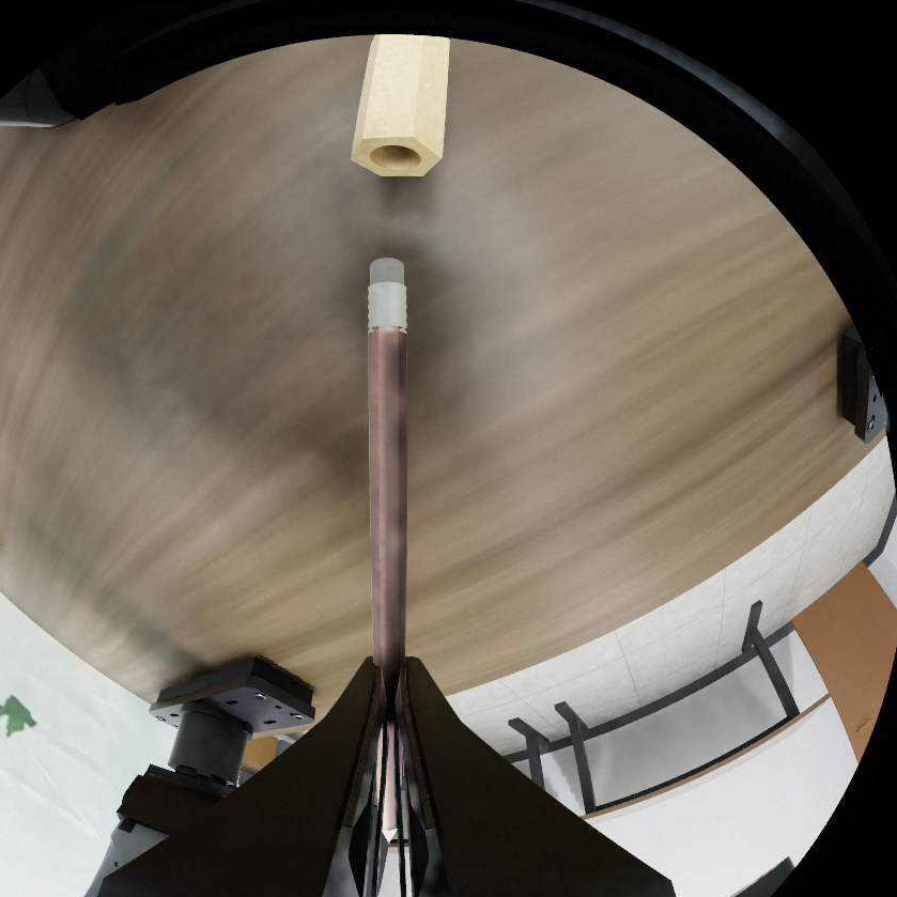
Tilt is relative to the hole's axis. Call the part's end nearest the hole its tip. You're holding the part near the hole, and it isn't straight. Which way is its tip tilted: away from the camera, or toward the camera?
away

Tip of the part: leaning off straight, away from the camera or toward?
Away

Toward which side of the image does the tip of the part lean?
Left

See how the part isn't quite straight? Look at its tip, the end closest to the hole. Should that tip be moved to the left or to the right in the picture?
Right
